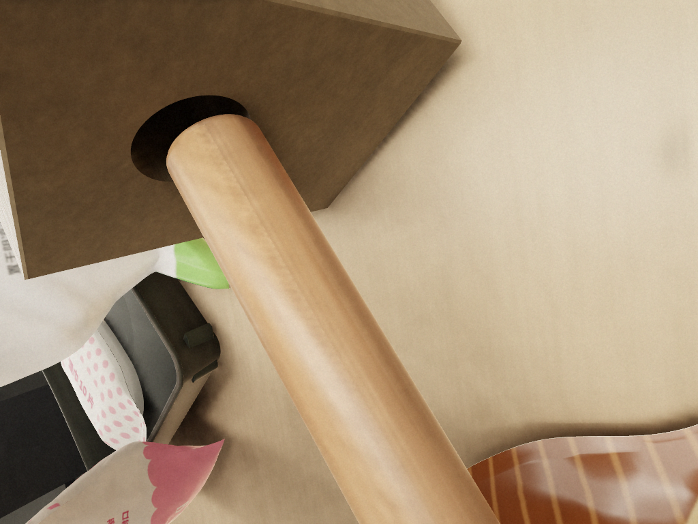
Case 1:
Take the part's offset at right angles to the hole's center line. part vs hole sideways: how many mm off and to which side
3.3 mm, right
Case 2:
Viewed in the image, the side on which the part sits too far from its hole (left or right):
Right
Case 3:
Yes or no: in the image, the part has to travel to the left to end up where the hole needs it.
Yes
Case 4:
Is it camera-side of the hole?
No.
